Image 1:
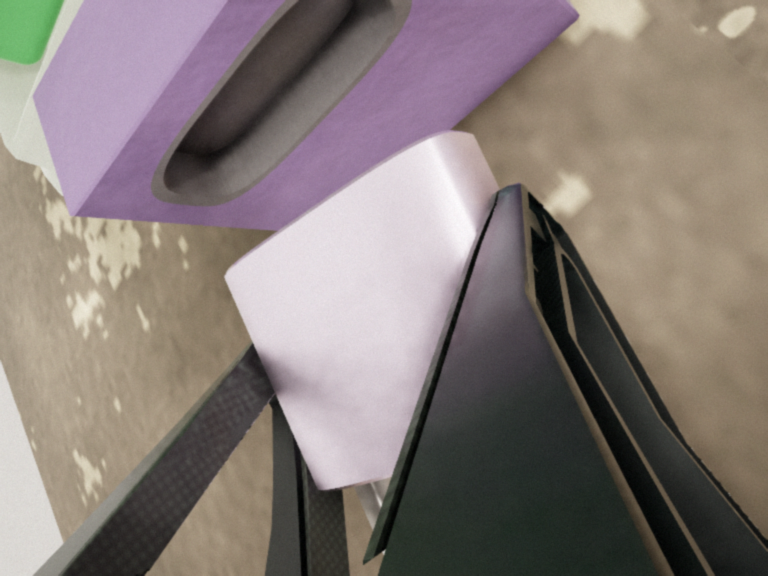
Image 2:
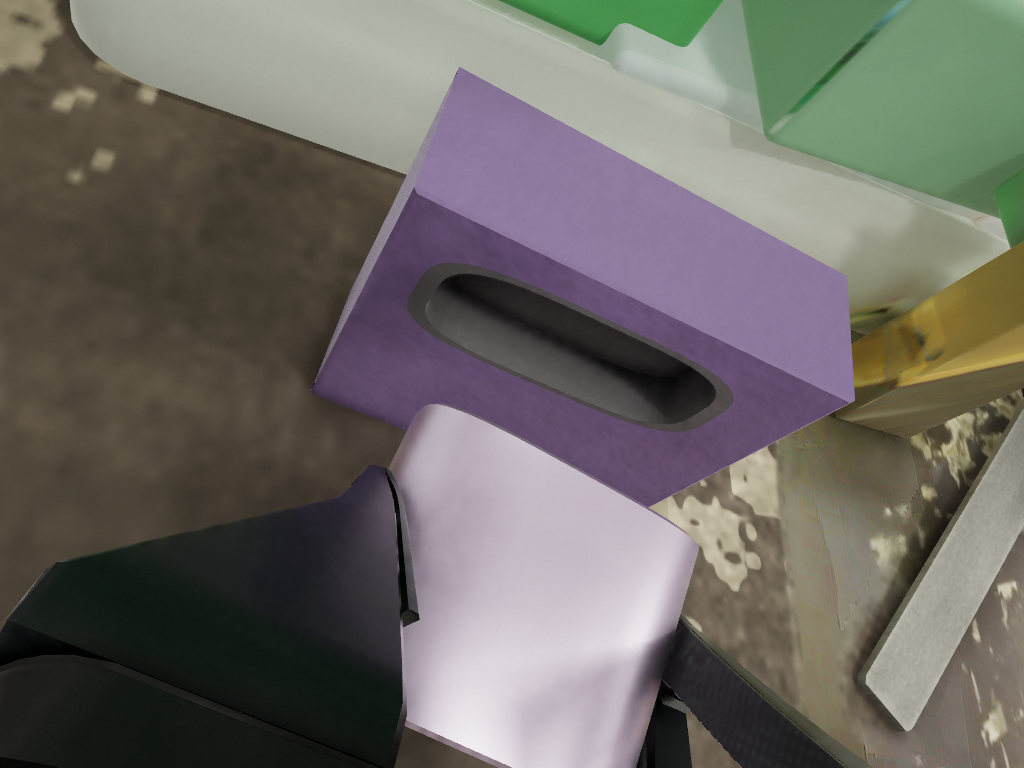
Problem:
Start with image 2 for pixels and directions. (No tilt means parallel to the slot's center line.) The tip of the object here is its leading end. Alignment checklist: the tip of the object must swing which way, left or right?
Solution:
left
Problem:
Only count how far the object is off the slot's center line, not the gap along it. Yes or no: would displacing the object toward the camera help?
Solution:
Yes
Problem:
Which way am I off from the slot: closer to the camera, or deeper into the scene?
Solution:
Deeper into the scene.
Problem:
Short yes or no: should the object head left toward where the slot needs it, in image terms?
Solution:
Yes
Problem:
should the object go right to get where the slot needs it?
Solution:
no
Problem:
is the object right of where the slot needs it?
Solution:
yes
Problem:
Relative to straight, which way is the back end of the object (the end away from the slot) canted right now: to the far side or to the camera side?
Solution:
Far side
